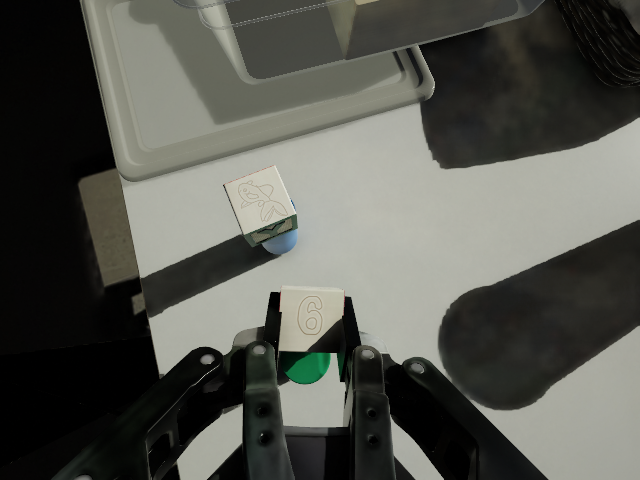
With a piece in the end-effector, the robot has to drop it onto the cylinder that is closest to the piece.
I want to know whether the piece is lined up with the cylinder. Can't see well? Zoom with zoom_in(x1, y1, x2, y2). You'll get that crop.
zoom_in(210, 240, 410, 440)
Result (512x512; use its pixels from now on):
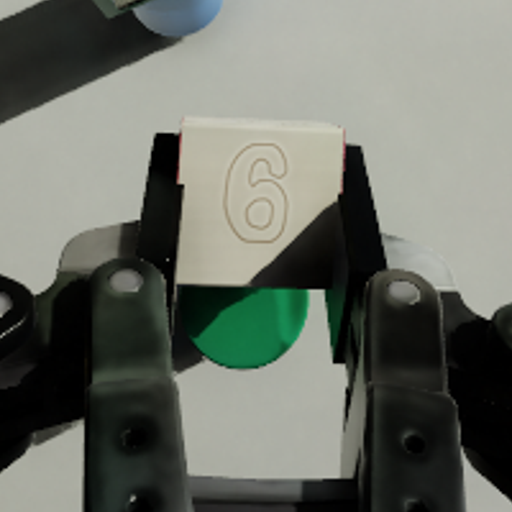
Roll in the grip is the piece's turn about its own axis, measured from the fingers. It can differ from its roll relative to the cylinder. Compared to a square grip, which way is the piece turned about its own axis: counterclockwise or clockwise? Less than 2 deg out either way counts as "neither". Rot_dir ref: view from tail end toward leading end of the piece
neither
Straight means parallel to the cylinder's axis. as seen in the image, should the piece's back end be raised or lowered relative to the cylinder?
it should be raised.
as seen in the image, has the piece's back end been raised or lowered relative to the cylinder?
it's been lowered.
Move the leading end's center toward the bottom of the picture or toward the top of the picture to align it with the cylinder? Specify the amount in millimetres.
24 mm down
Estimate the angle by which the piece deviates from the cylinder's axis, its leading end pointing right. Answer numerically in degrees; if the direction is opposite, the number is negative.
-3
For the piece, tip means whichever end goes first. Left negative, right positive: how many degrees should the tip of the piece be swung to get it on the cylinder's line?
3°
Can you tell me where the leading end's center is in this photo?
(249, 187)
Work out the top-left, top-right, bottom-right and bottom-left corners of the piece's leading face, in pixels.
(181, 115), (322, 121), (316, 258), (173, 254)
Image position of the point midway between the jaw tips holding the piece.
(253, 179)
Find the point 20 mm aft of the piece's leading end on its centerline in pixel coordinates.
(255, 199)
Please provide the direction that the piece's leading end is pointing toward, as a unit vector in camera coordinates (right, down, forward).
[-0.10, 0.09, 0.99]
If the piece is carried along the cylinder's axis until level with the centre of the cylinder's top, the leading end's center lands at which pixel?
(249, 187)
